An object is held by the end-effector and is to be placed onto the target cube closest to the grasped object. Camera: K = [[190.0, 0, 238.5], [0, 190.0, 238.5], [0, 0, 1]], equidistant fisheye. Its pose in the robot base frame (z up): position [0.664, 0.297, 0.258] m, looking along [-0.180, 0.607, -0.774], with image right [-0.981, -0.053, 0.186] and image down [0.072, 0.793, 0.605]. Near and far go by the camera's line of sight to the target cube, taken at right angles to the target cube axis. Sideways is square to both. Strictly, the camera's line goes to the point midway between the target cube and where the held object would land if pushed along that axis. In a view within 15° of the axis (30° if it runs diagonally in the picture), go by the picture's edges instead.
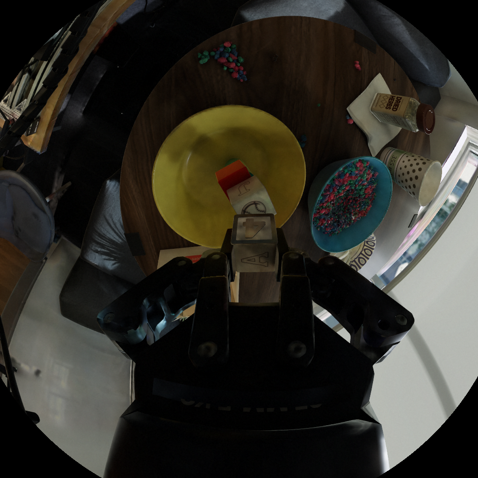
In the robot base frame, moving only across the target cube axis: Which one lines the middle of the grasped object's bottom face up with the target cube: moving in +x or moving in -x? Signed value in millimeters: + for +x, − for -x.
-4
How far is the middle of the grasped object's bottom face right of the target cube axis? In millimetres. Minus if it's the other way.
-7
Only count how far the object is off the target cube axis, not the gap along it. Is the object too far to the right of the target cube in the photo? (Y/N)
N
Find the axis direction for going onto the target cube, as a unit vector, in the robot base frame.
[0.00, 0.00, -1.00]
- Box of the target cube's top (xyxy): [230, 186, 277, 230]
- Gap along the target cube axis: 15 mm
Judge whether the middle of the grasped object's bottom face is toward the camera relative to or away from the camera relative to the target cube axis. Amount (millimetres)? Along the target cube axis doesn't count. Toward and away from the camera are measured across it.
Away, 6 mm
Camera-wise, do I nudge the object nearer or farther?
nearer
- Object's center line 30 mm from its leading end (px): x=255, y=258
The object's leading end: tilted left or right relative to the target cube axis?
Right
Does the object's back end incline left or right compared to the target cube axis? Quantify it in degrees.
Left, 15°
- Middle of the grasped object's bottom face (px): x=254, y=229
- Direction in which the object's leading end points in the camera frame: [0.06, -0.69, 0.72]
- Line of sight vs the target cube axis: 33°
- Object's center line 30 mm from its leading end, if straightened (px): x=266, y=254
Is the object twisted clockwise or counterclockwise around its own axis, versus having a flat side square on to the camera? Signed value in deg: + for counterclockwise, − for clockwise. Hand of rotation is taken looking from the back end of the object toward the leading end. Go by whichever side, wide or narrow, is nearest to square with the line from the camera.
+2
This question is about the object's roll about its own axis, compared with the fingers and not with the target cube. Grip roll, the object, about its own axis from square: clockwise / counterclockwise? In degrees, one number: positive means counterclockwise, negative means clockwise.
+2
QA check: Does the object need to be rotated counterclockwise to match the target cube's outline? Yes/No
Yes
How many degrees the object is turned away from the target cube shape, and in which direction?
21° clockwise
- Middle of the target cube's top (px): x=255, y=209
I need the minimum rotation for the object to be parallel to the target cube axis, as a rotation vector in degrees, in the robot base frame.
[7, -14, 0]
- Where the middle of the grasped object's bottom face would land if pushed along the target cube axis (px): x=250, y=218
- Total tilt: 15°
